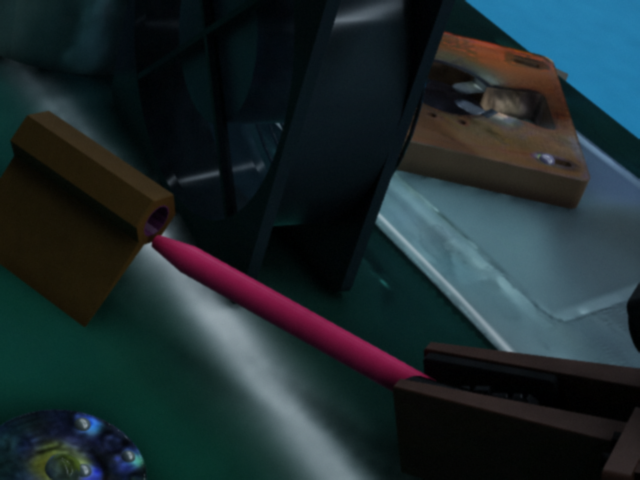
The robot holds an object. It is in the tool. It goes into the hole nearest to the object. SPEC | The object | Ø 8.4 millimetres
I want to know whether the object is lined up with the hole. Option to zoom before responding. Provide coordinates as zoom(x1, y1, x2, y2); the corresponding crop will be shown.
zoom(90, 180, 240, 330)
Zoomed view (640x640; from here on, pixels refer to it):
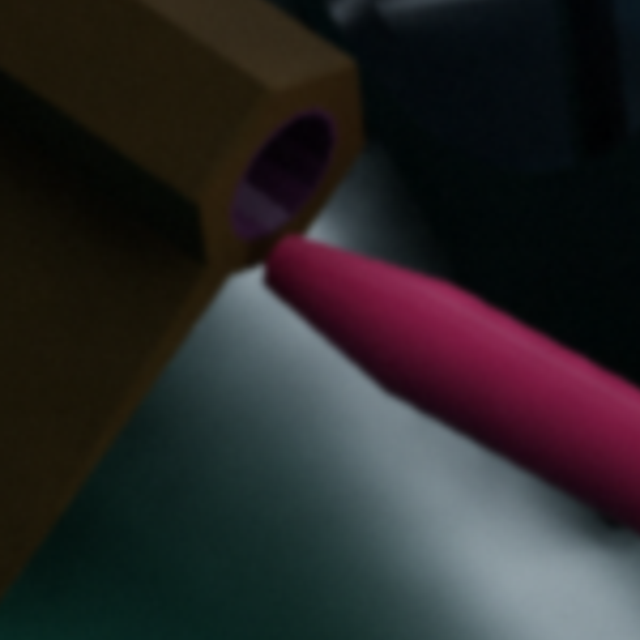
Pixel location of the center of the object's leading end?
(280, 260)
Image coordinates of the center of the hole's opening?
(283, 174)
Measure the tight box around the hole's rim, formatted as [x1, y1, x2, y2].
[235, 113, 331, 235]
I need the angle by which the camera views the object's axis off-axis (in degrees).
66
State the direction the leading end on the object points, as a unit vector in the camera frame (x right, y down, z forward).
[-0.84, -0.45, 0.29]
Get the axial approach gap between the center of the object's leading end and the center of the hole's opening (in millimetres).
1.7
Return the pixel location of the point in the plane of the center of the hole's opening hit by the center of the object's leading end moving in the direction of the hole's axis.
(261, 247)
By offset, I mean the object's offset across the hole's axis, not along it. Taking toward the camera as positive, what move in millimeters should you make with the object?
3.3 mm
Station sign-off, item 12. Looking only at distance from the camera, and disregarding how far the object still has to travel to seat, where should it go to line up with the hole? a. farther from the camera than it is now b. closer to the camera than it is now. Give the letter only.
b
